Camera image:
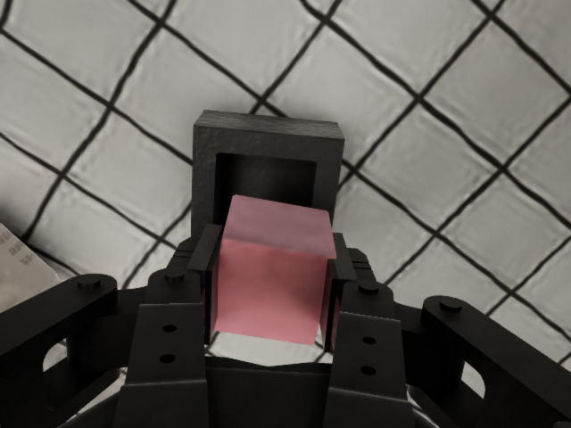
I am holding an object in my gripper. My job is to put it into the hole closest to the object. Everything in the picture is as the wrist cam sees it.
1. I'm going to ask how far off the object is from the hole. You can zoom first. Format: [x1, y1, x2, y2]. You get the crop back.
[110, 60, 360, 310]
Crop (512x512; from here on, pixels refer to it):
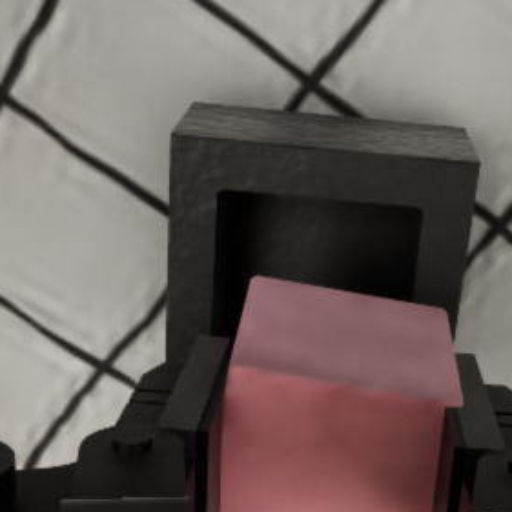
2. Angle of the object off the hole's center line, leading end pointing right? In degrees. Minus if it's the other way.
0
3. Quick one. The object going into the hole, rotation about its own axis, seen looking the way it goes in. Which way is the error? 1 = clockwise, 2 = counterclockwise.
1
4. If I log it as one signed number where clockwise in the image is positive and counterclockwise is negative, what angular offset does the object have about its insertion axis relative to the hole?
5°
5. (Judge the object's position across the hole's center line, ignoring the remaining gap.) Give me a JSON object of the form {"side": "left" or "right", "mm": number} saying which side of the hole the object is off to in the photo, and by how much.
{"side": "right", "mm": 4.5}
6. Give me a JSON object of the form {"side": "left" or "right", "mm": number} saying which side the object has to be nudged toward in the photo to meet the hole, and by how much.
{"side": "left", "mm": 4.5}
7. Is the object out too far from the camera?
Yes
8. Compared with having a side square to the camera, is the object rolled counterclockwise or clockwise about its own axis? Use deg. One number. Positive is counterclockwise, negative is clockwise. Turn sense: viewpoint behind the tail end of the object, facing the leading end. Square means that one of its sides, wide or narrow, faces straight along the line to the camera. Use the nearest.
-8
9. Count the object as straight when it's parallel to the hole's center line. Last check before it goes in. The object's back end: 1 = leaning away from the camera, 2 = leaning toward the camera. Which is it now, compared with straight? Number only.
1
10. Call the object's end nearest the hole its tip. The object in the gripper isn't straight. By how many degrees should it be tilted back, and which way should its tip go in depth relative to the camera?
2°, tip away from the camera
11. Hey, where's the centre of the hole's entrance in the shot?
[313, 291]
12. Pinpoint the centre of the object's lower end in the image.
[333, 374]
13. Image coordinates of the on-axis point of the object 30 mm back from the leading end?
[328, 472]
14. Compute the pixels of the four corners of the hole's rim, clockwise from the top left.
[217, 188], [424, 207], [401, 386], [209, 370]
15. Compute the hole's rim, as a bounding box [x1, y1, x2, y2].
[209, 188, 424, 386]
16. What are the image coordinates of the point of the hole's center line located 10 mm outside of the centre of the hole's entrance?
[310, 313]
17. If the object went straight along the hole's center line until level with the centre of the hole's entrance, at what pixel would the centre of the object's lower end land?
[334, 341]
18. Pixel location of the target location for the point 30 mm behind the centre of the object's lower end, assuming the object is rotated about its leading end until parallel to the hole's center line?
[329, 467]
